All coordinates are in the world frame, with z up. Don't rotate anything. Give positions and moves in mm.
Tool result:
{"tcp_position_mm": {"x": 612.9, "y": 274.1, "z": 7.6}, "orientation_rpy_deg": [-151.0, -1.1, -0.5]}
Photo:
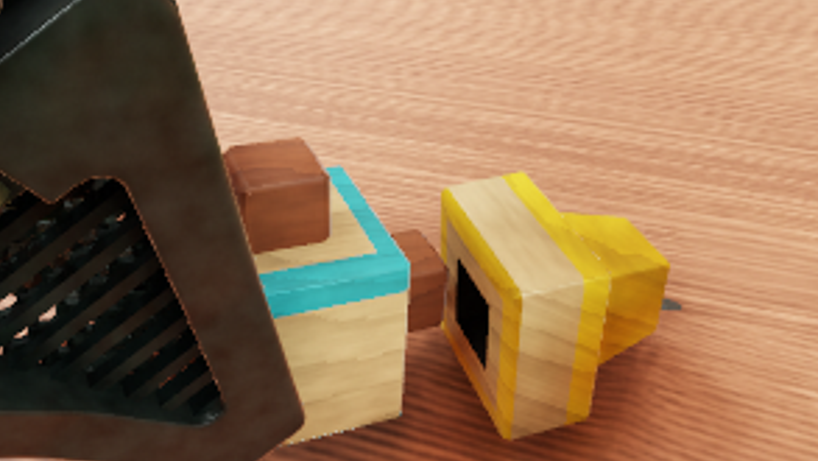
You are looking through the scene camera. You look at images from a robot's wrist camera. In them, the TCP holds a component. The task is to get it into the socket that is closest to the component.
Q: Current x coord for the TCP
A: 612.9 mm
